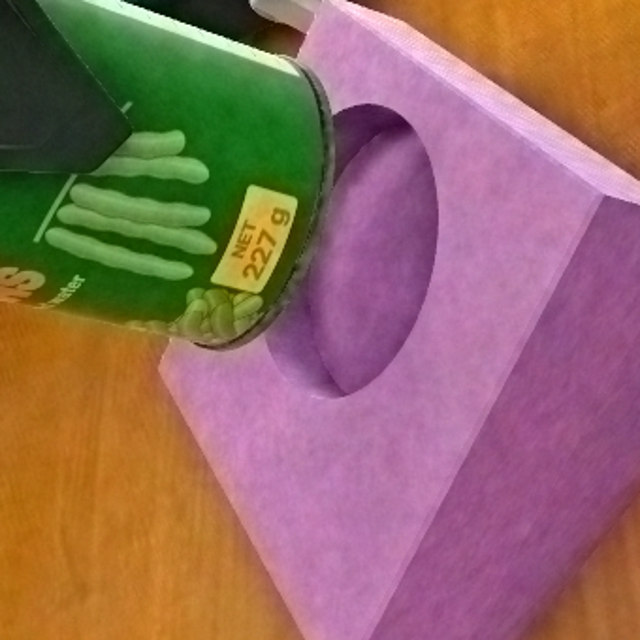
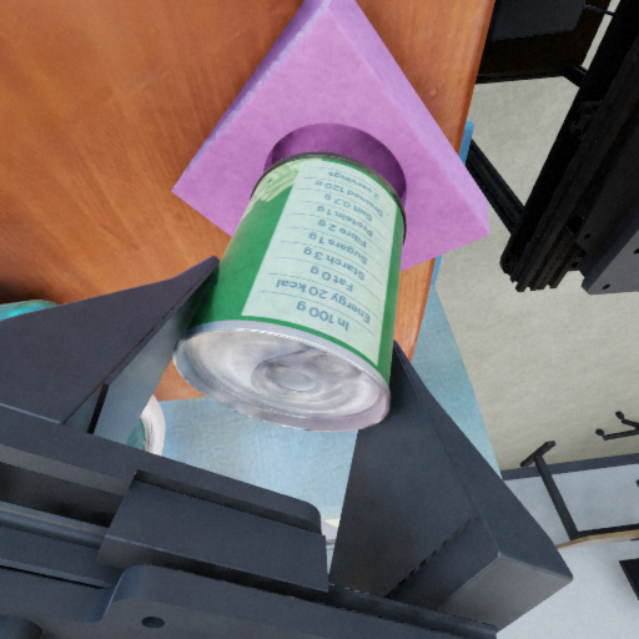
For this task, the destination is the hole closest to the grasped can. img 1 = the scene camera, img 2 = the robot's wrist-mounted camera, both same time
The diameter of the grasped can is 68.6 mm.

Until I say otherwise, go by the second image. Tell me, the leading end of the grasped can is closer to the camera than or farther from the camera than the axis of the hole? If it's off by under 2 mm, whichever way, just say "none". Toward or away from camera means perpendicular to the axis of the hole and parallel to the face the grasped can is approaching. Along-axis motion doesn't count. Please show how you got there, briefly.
The second image: leading end at [326, 226], hole at [333, 195]
The first image: leading end at [246, 200], hole at [339, 247]
Let g be the gap along the axis, d the offset away from the second image's camera, and s the offset to the right in the second image
s ≈ 0.8 mm
In the second image it looks 13.1 mm out along the axis: 0.63 g + 0.78 d = 13.1
In the first image it looks 22.9 mm out along the axis: 0.82 g - 0.13 d - 0.56 s = 22.9
Solving: g = 27.6 mm, d = -5.5 mm
Answer: Closer

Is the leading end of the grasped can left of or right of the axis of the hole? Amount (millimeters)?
Right, 0.8 mm

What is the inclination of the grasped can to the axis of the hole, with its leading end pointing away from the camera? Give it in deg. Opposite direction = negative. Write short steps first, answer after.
Leading end at [326, 226]
50 mm back along its center line: [300, 316]
If it were straight, that would be at [301, 320]
The difference has a component of 2.9 px closer to the camera
At about 1.43 px/mm, that's 2.9 / 1.43 = 2.0 mm
Its tail end leans asin(2.0 / 50) = 2° that way, so its leading end points farther from the camera
Answer: 2
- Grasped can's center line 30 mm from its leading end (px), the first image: [130, 167]
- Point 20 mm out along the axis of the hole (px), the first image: [270, 231]
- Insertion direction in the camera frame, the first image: [0.84, 0.24, 0.49]
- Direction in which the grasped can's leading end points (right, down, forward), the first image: [0.84, 0.28, 0.46]
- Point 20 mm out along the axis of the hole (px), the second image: [325, 222]
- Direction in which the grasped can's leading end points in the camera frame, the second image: [0.20, -0.80, 0.56]
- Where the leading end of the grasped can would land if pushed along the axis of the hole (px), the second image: [337, 186]
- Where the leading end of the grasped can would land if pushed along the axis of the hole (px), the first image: [343, 224]
